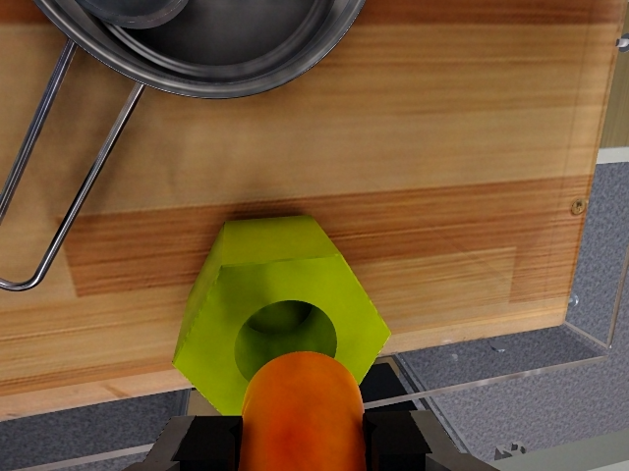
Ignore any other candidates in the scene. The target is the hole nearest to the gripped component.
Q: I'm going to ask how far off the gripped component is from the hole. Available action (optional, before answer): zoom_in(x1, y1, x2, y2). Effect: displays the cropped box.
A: zoom_in(150, 211, 410, 471)
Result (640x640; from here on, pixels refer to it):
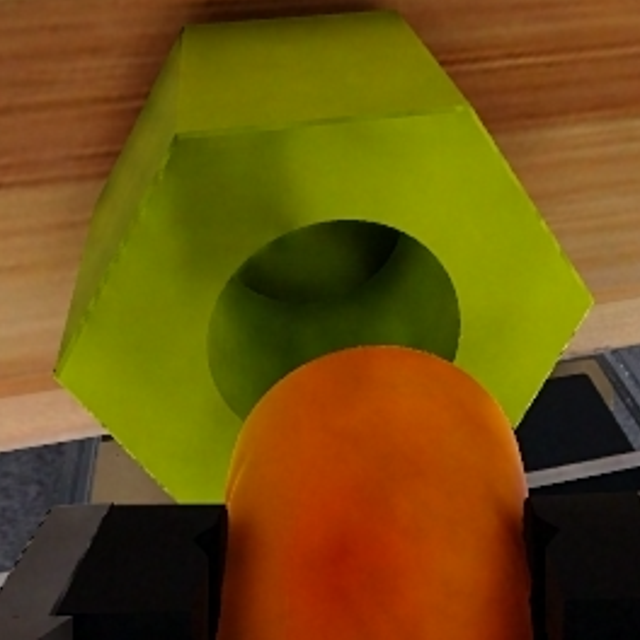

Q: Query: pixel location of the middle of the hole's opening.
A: (339, 339)

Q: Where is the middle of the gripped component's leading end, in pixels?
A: (379, 480)

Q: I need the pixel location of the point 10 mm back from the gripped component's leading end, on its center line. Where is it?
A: (380, 547)

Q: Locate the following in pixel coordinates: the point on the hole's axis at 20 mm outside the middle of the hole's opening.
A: (365, 453)

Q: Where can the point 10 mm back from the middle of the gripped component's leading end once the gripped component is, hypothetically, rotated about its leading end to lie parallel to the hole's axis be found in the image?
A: (398, 556)

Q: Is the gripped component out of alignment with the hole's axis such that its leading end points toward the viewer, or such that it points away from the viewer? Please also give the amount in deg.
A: 8° away

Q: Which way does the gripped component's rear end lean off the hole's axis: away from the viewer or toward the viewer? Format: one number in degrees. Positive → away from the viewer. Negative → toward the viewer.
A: -8

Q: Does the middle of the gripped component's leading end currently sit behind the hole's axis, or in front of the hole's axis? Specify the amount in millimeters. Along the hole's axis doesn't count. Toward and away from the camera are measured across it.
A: 5 mm behind

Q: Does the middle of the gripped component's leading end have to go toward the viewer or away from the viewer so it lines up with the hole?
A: Toward

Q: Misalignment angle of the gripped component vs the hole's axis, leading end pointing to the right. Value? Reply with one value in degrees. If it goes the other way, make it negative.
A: 8
